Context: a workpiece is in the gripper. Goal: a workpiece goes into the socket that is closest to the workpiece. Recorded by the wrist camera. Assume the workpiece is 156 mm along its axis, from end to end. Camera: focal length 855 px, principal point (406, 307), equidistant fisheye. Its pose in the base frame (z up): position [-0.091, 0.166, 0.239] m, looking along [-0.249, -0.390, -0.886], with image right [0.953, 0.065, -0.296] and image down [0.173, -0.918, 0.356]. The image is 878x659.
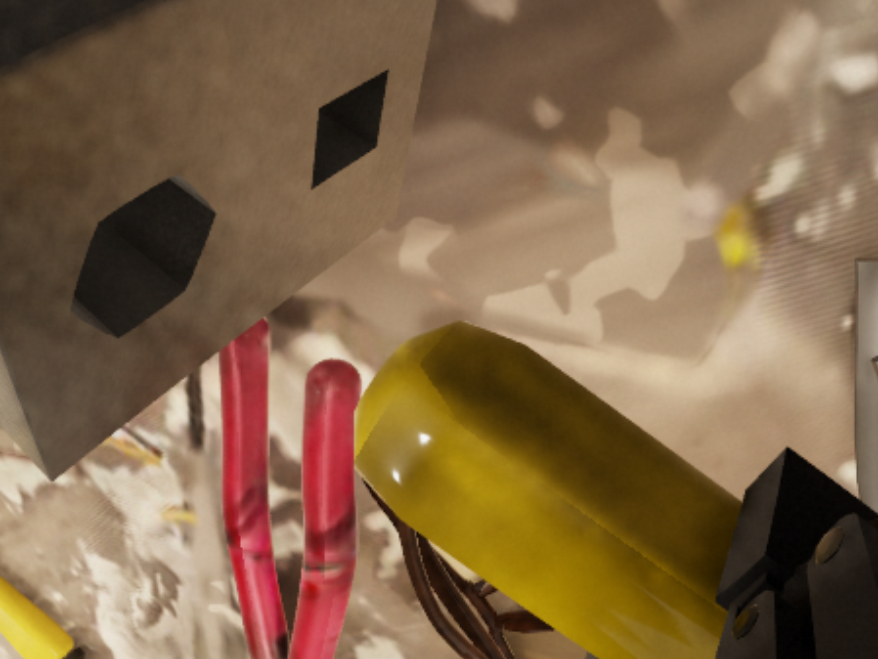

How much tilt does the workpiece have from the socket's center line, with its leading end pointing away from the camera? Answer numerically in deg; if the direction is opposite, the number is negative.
-8.5
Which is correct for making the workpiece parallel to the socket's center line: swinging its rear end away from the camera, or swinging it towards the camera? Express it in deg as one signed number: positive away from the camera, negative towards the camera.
-8.5
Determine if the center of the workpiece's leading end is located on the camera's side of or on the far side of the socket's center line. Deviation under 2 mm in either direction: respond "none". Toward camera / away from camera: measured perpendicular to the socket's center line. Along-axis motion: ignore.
camera's side
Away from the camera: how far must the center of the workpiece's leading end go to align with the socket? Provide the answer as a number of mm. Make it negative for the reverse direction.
7
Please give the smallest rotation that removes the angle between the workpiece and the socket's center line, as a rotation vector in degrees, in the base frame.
[-3, -6, 4]
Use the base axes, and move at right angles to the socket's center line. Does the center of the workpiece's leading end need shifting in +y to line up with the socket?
no
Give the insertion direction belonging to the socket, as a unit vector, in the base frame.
[-0.91, 0.32, -0.25]
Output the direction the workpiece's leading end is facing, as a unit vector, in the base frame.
[-0.90, 0.41, -0.13]
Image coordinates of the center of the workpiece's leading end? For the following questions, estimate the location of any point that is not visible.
(384, 376)
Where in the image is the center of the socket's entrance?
(145, 259)
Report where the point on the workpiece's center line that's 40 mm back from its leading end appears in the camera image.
(656, 574)
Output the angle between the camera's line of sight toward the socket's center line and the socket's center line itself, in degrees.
55.2 degrees
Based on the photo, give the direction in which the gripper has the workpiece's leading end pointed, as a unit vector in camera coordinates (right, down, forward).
[-0.80, -0.57, 0.18]
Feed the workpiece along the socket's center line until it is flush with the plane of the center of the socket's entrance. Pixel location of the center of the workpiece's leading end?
(156, 203)
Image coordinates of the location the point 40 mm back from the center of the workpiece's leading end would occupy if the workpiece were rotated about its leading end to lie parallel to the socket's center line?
(662, 580)
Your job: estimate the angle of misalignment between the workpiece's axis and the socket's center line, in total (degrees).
8.5 degrees
